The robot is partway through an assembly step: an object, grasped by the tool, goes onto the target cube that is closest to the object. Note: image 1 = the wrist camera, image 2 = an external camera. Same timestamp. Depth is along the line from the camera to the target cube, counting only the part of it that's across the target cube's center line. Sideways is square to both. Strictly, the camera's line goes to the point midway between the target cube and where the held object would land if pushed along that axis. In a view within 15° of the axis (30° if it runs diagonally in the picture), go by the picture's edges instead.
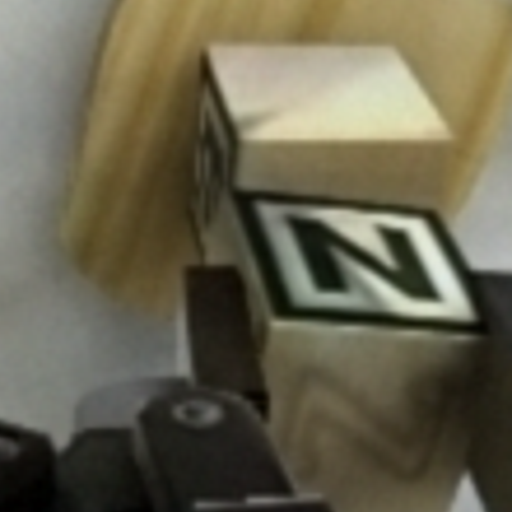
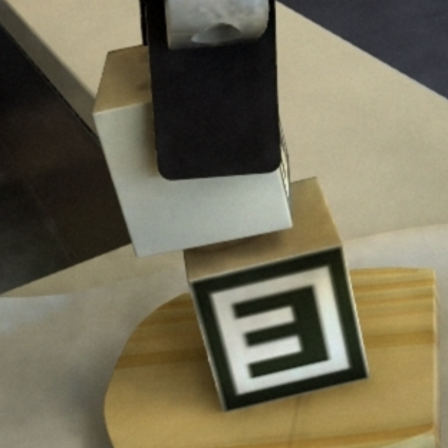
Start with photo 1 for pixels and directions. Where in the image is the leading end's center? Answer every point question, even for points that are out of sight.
(308, 291)
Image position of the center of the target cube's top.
(334, 234)
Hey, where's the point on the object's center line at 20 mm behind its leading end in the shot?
(340, 382)
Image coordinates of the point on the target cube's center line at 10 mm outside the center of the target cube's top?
(351, 274)
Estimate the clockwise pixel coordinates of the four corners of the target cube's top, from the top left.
(234, 135), (456, 137), (422, 324), (216, 328)
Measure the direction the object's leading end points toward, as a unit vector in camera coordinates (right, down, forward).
[-0.09, -0.61, 0.79]
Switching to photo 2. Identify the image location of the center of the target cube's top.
(255, 224)
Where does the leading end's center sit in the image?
(216, 206)
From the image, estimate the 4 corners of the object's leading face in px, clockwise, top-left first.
(147, 186), (289, 157), (294, 229), (136, 260)
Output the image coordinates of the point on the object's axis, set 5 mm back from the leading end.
(210, 183)
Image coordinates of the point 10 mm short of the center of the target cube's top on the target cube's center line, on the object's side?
(244, 179)
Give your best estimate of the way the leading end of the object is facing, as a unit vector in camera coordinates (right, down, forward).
[0.22, 0.86, 0.46]
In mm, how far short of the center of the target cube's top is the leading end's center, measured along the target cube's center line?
4.0 mm
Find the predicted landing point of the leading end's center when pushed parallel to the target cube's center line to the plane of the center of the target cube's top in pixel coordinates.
(220, 223)
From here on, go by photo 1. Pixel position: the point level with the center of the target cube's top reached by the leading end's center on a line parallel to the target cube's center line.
(302, 275)
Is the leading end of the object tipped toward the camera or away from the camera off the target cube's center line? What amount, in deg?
0 deg
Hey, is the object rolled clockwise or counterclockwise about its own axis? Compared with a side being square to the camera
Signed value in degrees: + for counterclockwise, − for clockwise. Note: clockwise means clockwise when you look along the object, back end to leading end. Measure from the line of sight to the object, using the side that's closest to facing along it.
-30
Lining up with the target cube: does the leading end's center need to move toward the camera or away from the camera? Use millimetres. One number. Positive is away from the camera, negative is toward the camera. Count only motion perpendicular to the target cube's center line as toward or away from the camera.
-4.3
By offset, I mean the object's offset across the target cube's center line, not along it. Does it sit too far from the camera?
Yes.
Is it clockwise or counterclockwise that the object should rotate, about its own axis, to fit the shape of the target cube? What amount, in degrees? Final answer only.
6 deg counterclockwise
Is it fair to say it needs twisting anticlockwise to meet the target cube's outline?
Yes
